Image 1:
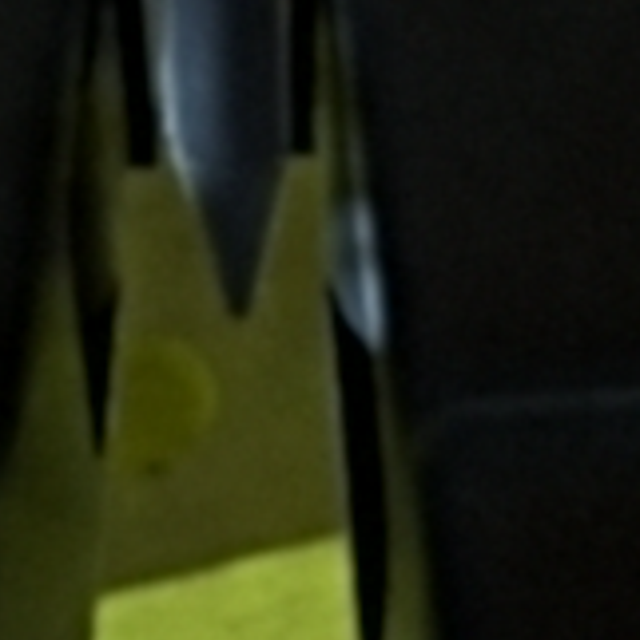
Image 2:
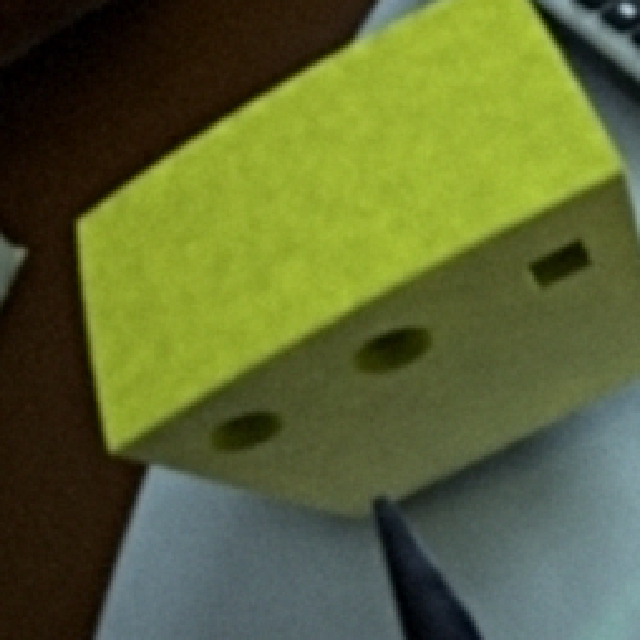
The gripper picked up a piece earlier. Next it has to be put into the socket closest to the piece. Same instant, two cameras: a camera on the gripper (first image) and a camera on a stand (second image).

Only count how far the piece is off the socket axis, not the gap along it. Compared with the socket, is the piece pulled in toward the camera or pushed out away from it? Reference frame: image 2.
Pulled in
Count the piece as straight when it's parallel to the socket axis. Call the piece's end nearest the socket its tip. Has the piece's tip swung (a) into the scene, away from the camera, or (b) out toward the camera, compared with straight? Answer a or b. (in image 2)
b
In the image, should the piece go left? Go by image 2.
No
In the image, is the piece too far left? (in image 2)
Yes
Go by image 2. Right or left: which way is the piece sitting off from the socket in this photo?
left
